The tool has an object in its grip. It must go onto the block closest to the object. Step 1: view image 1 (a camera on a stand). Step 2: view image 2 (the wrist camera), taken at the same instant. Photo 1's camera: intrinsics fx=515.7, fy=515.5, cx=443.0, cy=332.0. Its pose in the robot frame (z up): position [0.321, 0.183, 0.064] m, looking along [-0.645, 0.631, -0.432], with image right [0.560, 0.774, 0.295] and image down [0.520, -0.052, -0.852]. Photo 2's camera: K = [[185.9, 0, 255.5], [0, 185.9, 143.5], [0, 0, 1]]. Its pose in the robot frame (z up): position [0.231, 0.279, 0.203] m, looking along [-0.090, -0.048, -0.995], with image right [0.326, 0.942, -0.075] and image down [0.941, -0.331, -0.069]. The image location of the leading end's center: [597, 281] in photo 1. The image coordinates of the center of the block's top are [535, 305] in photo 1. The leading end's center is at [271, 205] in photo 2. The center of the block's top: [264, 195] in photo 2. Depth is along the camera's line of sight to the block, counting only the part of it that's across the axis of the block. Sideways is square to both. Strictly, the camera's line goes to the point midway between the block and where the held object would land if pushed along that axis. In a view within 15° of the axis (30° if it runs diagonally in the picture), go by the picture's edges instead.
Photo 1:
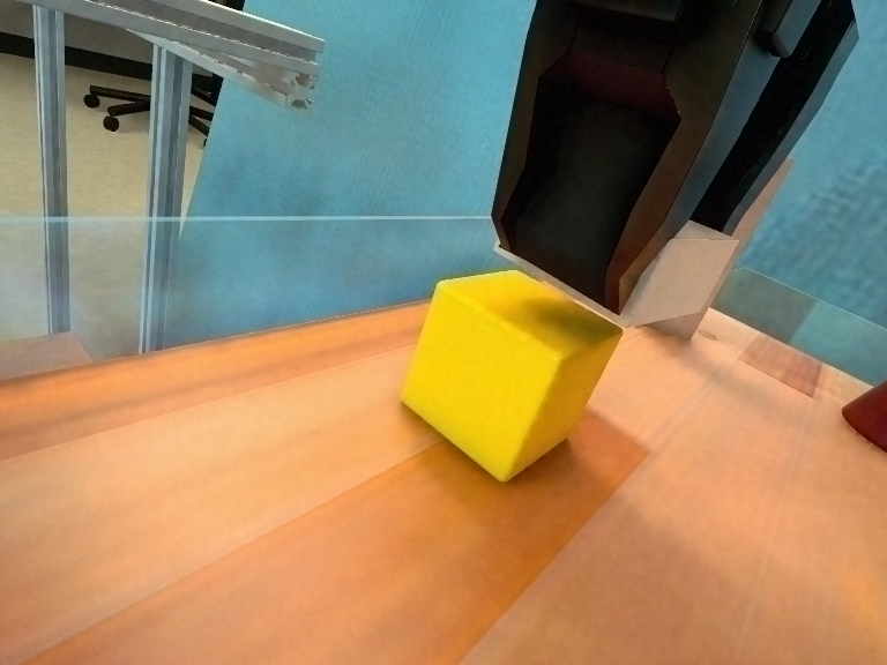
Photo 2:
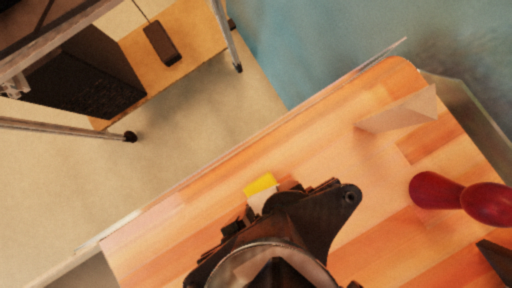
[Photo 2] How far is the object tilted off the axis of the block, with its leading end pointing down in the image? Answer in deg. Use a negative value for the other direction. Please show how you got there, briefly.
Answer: Leading end at [271, 205]
10 mm back along its center line: [270, 208]
If it were straight, that would be at [271, 208]
The difference has a component of 0.1 px up in the image
At about 1.27 px/mm, that's 0.1 / 1.27 = 0.1 mm
Its tail end leans asin(0.1 / 10) = 1° that way, so its leading end points down in the image
So: +1
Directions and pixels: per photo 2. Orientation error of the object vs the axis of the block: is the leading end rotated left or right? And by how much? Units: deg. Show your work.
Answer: Leading end at [271, 205]
10 mm back along its center line: [270, 208]
If it were straight, that would be at [271, 208]
The difference has a component of 0.3 px left
At about 1.25 px/mm, that's 0.3 / 1.25 = 0.2 mm
Its tail end leans asin(0.2 / 10) = 1° that way, so its leading end points right
So: right, 1 degree
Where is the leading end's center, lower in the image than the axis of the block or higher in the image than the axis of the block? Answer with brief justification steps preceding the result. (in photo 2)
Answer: Leading end at [271, 205], block at [264, 195]
Gap along the axis ≈ 9.6 mm
Pushed straight on, it lands at [271, 202]
Its miss has a component of 7.7 px down in the image
Scale that way ≈ 1.12 px/mm
Offset = 7.7 / 1.12 = 6.9 mm
So: lower
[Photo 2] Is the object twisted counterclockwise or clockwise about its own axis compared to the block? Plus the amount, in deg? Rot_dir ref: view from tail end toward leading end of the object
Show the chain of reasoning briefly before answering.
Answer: Across its leading end, its midline runs from [255, 212] to [286, 198]
Matched to the block, that would run from [257, 214] to [285, 196]
So it's rolled about 8° clockwise
So: clockwise, 8 degrees
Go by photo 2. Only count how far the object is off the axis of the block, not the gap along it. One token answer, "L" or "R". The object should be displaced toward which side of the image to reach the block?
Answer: L
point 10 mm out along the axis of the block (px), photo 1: [554, 259]
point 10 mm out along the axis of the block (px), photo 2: [264, 197]
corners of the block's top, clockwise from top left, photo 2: [242, 189], [269, 172], [287, 200], [259, 217]
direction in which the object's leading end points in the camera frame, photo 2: [0.10, 0.08, 0.99]
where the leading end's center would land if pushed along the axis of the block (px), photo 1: [576, 326]
